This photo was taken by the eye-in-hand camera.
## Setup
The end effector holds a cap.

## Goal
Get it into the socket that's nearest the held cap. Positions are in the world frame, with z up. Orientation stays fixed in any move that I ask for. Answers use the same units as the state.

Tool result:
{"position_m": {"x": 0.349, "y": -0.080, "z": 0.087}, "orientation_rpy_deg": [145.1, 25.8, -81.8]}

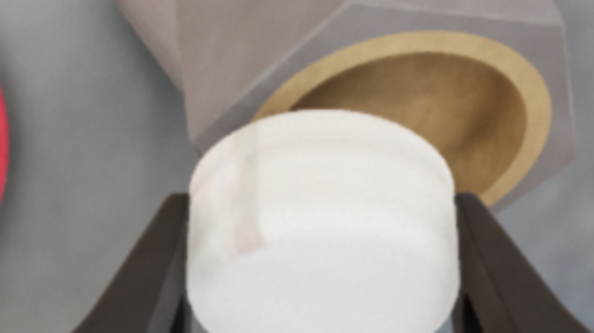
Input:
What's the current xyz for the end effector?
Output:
{"x": 0.349, "y": -0.080, "z": 0.087}
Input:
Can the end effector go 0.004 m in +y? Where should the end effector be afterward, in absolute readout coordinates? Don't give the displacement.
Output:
{"x": 0.349, "y": -0.076, "z": 0.087}
